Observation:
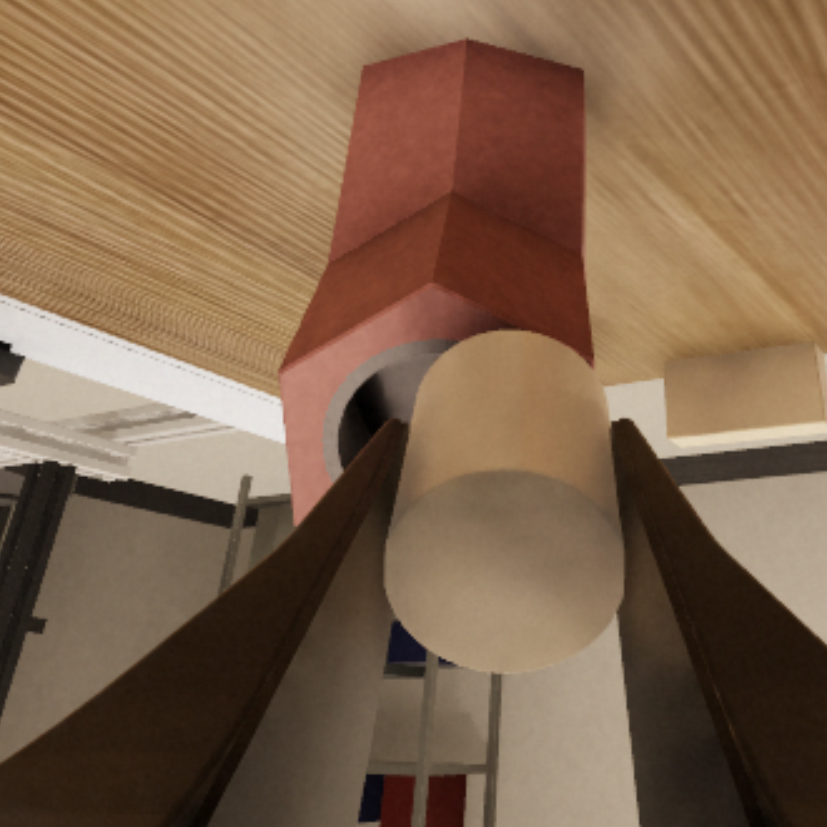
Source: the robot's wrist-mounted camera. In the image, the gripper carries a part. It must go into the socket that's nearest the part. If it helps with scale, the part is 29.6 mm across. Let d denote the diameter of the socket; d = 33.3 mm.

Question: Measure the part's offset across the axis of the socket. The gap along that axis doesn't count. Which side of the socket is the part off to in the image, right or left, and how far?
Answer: Right, 10 mm
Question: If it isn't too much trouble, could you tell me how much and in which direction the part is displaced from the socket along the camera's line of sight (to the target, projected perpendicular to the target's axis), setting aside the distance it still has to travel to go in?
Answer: 11 mm toward the camera
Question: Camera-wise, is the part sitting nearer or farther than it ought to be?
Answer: nearer
